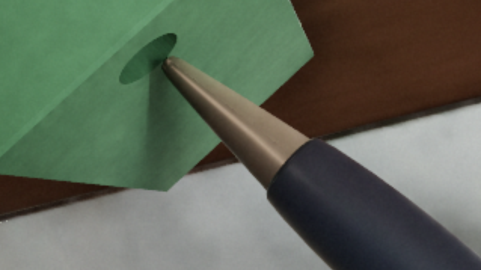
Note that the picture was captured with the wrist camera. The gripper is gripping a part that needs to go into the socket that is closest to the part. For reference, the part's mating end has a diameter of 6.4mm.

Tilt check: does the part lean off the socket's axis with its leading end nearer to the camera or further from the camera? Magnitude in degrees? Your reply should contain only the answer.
Further, 2.0°
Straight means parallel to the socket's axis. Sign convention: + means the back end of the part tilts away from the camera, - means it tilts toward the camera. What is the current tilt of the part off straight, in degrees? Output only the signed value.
-2.0
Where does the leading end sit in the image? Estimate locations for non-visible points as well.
(165, 60)
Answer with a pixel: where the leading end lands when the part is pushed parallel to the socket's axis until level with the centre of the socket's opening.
(159, 54)
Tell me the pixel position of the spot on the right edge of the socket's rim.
(176, 34)
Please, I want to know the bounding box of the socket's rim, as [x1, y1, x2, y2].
[118, 33, 177, 84]
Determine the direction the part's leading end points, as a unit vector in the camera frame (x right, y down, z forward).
[-0.76, -0.64, 0.13]
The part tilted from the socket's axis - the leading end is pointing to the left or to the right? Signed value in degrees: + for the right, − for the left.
-5.8
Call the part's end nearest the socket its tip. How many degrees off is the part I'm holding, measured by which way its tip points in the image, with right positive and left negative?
-5.8°
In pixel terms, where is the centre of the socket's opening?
(148, 58)
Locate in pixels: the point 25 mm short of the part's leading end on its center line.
(353, 224)
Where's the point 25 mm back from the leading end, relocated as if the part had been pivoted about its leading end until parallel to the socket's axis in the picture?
(334, 244)
